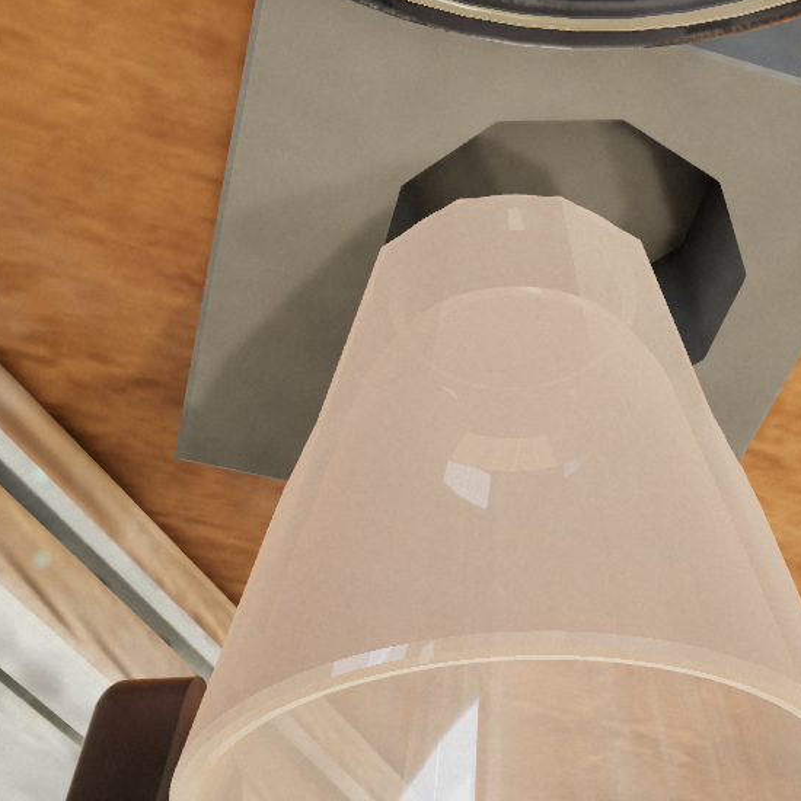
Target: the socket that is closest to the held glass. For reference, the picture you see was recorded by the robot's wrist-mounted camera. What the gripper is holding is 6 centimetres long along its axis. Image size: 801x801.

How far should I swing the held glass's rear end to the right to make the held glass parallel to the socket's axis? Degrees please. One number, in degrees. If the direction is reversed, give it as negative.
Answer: -2
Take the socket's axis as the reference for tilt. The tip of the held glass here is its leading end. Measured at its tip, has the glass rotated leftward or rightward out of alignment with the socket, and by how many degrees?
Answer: Leftward, 2°
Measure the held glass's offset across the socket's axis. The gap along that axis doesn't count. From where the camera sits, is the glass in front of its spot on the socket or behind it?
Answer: in front
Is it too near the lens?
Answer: Yes
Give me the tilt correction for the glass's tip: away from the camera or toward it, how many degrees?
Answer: Away from the camera, 6°
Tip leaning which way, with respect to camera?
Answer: Toward the camera.
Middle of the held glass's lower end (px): (513, 305)
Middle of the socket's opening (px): (561, 277)
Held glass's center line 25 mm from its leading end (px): (517, 473)
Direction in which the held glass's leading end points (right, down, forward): [-0.04, -0.64, 0.77]
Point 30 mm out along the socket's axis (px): (567, 441)
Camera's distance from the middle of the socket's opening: 14.3 cm
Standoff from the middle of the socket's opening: 11 mm
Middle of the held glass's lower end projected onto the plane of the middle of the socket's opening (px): (514, 252)
